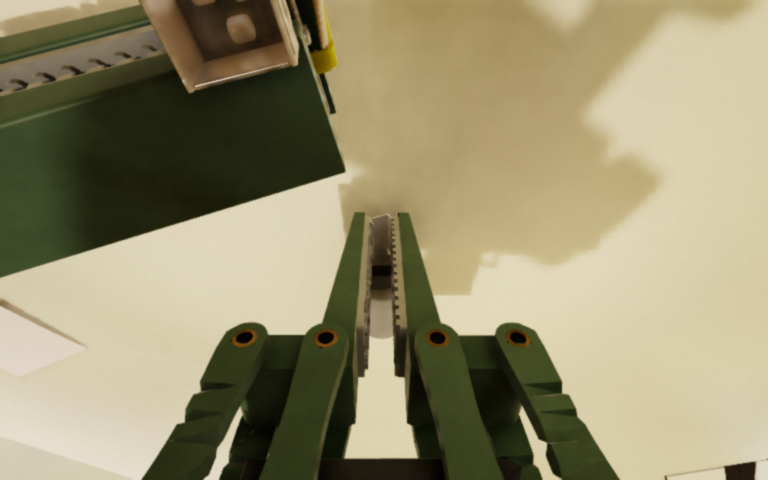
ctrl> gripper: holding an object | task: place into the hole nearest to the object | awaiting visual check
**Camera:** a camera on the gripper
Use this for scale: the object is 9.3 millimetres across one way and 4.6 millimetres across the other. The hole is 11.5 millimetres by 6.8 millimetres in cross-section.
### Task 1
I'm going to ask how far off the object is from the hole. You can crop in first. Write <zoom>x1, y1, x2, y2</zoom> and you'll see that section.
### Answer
<zoom>330, 190, 430, 290</zoom>
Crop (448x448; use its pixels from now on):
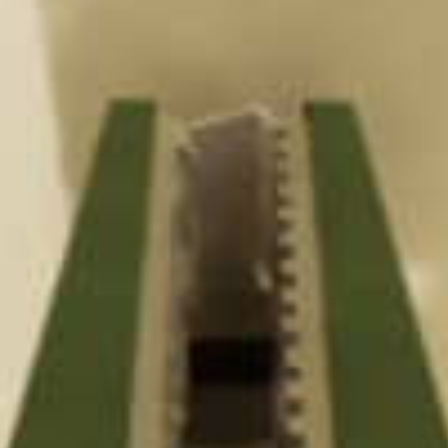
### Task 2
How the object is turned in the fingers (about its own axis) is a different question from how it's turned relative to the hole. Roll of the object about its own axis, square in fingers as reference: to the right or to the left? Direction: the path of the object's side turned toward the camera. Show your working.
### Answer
Across its leading end, its midline runs from (185, 294) to (268, 271)
Square in the fingers, that would run from (182, 282) to (272, 282)
So it's rolled about 23° to the right
=> right
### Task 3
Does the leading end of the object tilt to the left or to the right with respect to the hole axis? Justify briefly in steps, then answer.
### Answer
Leading end at (227, 282)
10 mm back along its center line: (227, 207)
If it were straight, that would be at (223, 208)
The difference has a component of 3.8 px to the right
At about 10.05 px/mm, that's 3.8 / 10.05 = 0.4 mm
Its tail end leans asin(0.4 / 10) = 2° that way, so its leading end points to the left
=> left
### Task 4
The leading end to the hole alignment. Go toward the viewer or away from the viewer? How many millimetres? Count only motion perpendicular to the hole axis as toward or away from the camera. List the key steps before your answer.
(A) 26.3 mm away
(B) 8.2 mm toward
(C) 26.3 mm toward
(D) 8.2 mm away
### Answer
Leading end at (227, 282), hole at (223, 362)
Gap along the axis ≈ 3.3 mm
Pushed straight in, it lands at (228, 306)
Its miss has a component of 55.9 px away from the viewer
Scale that way ≈ 6.81 px/mm
Offset = 55.9 / 6.81 = 8.2 mm
=> B
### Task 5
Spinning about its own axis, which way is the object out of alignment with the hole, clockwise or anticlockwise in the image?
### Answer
It's out anticlockwise.
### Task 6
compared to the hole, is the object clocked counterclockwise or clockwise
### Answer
counterclockwise
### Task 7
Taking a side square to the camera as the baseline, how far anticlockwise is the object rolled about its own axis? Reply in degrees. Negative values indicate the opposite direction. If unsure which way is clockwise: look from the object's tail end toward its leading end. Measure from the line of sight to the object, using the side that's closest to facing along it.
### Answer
23
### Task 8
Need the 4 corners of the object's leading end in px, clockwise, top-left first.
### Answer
(177, 280), (259, 258), (277, 284), (193, 308)
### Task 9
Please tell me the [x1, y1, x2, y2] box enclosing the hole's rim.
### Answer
[165, 337, 281, 387]
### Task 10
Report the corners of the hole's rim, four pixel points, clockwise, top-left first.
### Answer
(167, 339), (280, 337), (281, 385), (165, 387)
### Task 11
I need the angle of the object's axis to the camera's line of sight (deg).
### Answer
49°
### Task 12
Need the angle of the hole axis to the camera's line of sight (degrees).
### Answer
45°
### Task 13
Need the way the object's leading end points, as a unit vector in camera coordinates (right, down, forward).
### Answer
[-0.01, 0.77, 0.63]
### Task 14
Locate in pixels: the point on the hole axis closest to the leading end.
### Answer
(222, 338)
